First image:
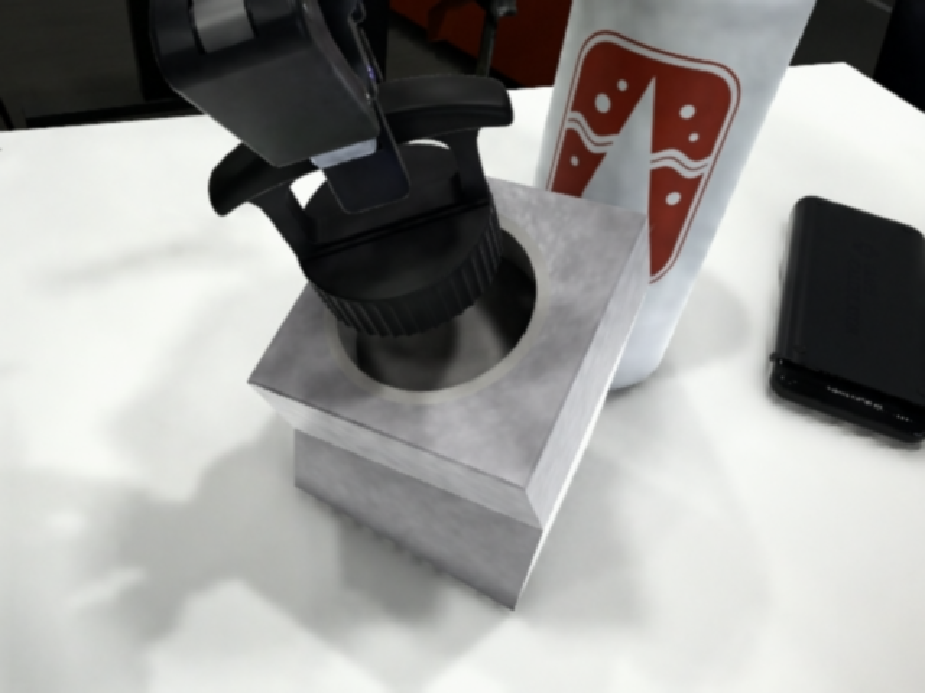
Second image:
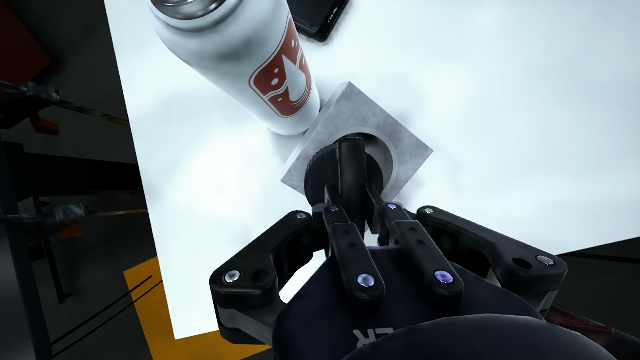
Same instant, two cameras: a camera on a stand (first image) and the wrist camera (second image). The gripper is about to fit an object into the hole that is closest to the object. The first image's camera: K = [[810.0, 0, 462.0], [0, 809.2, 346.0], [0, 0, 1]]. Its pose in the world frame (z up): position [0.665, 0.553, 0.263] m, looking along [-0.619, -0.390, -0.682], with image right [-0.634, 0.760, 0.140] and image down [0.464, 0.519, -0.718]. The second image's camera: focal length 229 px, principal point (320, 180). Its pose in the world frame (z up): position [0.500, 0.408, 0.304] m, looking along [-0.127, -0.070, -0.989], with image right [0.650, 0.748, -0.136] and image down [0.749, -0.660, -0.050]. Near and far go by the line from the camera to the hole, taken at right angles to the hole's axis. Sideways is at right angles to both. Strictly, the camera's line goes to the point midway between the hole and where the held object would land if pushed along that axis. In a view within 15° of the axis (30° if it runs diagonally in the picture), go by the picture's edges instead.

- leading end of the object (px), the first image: (409, 257)
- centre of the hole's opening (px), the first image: (433, 297)
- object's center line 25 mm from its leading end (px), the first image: (387, 211)
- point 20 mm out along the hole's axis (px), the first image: (419, 266)
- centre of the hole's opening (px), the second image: (357, 170)
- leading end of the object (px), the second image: (340, 177)
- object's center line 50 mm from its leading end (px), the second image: (349, 200)
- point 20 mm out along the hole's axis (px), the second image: (363, 176)
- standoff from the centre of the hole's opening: 3.9 mm
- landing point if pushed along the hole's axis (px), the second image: (339, 176)
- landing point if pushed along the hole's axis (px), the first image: (412, 264)
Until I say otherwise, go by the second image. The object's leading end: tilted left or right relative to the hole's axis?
right
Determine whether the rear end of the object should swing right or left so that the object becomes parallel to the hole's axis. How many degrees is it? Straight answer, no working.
right, 4°
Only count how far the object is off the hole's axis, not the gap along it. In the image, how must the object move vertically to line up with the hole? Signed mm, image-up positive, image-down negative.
+5.6 mm
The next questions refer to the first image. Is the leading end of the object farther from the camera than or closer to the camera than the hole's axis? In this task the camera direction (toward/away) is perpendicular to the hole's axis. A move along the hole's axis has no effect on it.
farther
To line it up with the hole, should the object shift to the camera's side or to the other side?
the camera's side
